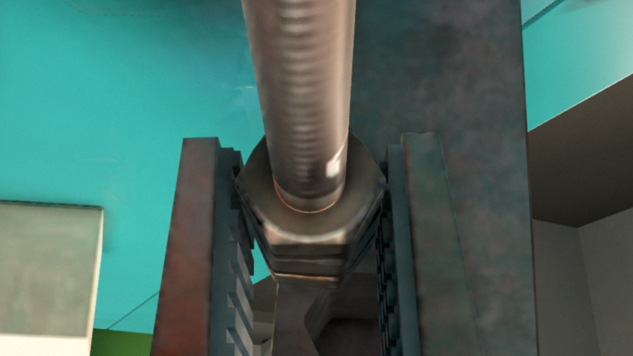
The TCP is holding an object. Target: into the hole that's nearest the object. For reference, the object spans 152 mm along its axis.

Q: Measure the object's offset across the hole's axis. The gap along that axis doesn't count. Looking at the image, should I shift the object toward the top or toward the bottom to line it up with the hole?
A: Shift it toward the bottom of the image.
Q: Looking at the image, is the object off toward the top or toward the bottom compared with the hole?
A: It's off toward the top of the image.
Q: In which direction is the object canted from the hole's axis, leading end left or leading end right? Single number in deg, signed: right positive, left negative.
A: 0.4
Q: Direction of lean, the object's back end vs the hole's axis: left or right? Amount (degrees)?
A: 0.4° left
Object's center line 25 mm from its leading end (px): (309, 172)
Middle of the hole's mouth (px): (362, 323)
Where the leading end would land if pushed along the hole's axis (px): (314, 275)
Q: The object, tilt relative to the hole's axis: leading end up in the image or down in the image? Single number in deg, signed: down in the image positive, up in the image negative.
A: -0.6
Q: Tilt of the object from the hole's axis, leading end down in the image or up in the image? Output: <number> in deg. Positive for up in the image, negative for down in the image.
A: 0.6
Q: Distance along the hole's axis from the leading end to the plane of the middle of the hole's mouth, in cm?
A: Hard to tell when looking along the axis: about 1.90 to 3.30 cm. A side view would settle it.
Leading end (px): (312, 235)
